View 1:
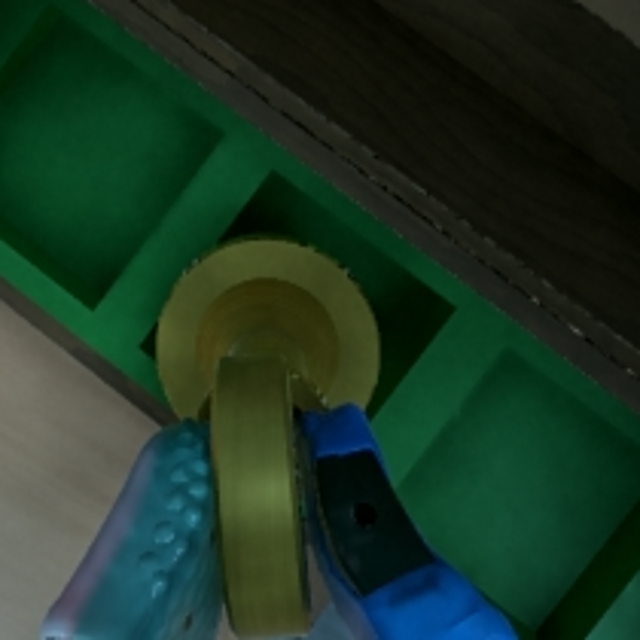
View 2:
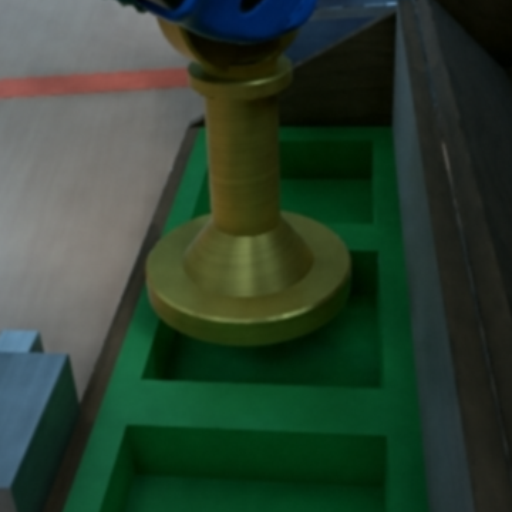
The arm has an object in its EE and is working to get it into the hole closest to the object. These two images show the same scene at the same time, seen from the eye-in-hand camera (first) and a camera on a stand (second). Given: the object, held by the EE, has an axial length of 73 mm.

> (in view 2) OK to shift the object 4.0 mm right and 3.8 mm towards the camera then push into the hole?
Yes. It's already straight, so go ahead.
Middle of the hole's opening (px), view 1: x=295, y=327
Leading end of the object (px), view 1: x=267, y=341
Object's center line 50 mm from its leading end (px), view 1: x=263, y=452
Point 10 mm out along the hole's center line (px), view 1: x=297, y=343
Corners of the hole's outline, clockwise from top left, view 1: x=272, y=167, x=458, y=307, x=319, y=490, x=136, y=347
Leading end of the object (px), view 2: x=249, y=283
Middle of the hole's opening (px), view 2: x=270, y=309
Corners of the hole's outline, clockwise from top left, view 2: x=181, y=247, x=379, y=250, x=386, y=389, x=139, y=380
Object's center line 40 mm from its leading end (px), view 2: x=240, y=94
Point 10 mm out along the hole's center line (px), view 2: x=268, y=267
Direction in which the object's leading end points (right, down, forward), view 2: [0.04, 0.87, 0.50]
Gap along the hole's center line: 3.7 mm
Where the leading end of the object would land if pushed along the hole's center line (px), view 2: x=249, y=298
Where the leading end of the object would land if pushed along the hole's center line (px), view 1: x=267, y=335
